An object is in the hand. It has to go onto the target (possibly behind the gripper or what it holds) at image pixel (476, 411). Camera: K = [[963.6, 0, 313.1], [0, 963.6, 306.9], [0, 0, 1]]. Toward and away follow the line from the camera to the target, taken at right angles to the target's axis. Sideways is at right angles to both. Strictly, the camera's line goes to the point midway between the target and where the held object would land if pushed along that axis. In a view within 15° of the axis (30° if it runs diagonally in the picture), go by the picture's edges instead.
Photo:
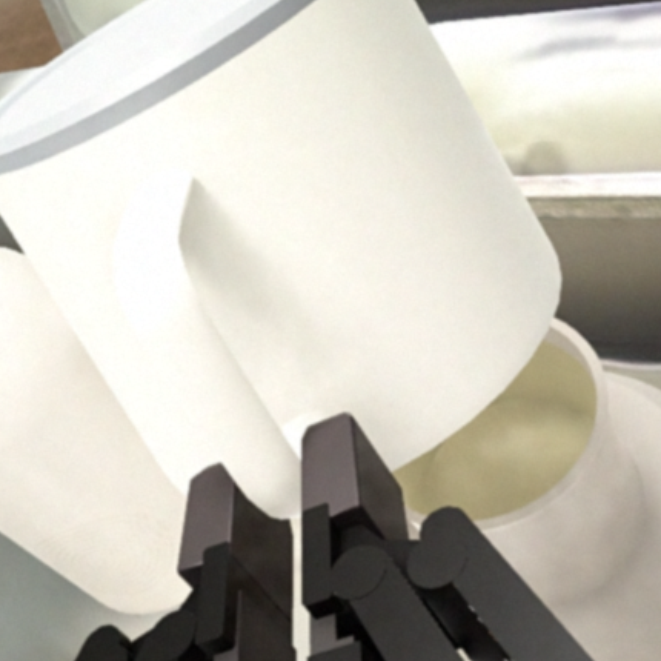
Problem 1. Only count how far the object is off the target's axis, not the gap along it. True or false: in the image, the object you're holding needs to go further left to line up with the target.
False

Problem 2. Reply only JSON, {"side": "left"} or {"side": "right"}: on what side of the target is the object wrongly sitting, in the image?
{"side": "left"}

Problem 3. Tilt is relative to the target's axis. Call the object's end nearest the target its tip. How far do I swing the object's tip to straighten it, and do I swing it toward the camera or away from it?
18°, away from the camera

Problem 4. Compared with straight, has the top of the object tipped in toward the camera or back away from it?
It has tipped 18 degrees back away from the camera.

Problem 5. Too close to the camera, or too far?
Too close.
